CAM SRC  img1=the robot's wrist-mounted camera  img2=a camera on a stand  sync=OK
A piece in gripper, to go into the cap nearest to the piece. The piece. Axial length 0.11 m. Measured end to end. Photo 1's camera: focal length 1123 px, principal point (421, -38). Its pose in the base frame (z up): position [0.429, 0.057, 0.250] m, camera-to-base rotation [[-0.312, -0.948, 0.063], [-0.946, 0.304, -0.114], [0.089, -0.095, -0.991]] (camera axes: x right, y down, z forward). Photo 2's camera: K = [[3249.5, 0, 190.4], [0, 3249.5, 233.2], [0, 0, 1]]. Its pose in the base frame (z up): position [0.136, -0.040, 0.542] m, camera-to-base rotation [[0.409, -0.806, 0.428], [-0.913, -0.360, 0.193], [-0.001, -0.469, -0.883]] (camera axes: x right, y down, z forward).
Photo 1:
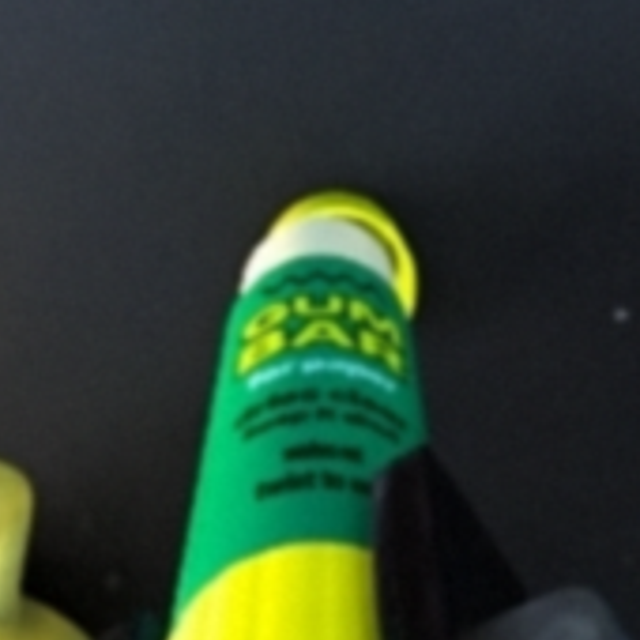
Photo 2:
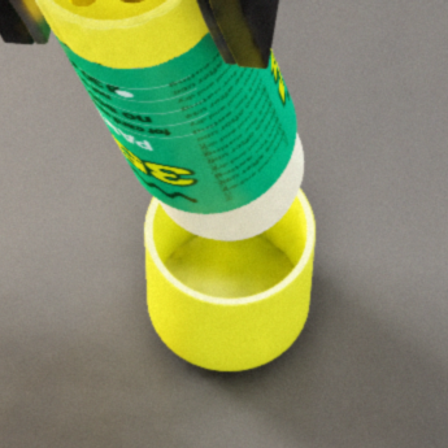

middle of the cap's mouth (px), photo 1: (336, 288)
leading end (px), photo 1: (320, 279)
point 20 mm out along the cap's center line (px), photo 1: (337, 310)
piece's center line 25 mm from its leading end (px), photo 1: (319, 345)
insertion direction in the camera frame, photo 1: [-0.09, 0.09, 0.99]
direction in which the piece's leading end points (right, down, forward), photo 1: [-0.08, -0.15, 0.99]
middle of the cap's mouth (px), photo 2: (229, 229)
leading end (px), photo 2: (232, 175)
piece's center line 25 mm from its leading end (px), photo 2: (209, 128)
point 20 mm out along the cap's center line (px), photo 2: (230, 175)
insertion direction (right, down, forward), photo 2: [0.00, 0.47, 0.88]
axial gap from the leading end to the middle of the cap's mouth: 11 mm
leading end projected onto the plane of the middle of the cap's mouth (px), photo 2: (231, 205)
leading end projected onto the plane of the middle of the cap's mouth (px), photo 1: (320, 268)

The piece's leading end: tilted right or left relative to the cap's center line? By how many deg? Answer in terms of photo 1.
0°

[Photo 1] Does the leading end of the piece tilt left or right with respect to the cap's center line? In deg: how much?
0°

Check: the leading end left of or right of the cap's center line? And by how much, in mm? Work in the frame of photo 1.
3 mm left

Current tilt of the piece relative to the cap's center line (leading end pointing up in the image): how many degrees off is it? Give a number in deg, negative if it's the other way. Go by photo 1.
+14

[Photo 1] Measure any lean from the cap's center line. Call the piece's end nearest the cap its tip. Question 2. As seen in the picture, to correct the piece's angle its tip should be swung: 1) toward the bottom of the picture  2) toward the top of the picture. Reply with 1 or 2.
1

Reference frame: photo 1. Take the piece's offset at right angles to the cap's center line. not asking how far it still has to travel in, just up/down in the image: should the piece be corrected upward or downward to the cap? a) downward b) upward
a

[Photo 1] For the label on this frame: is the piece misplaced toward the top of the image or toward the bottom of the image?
Top

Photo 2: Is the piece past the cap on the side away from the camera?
Yes

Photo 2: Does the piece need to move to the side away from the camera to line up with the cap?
No
